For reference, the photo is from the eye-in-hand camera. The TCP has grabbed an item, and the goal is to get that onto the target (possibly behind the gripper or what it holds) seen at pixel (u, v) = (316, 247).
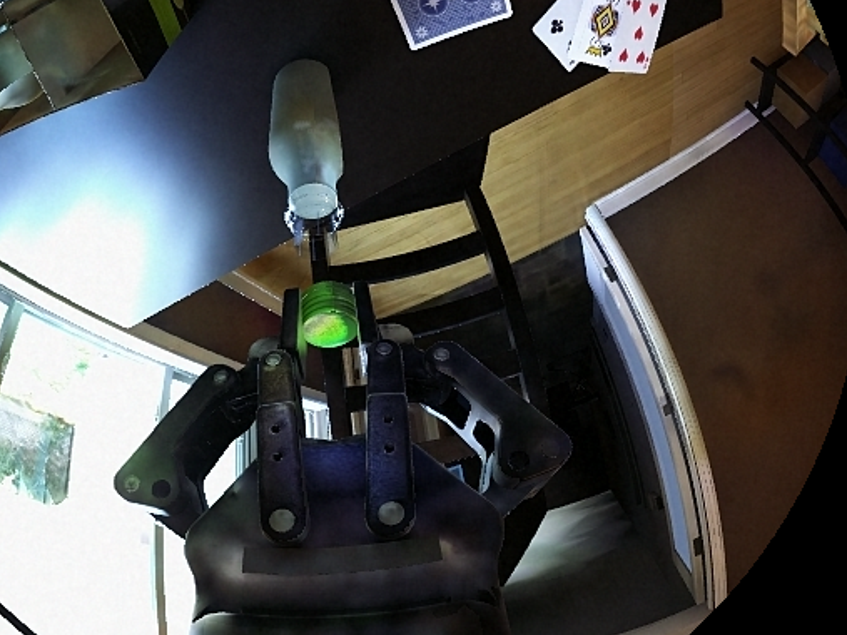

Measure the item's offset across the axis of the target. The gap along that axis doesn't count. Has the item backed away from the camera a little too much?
Yes
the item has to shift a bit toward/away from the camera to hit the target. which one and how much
toward, 12 mm
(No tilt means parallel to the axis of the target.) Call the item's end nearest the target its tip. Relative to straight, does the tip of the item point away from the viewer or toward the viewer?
away
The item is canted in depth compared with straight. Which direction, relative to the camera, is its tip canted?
Away from the camera
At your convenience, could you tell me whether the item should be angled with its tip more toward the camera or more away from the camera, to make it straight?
Toward
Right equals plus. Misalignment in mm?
3 mm
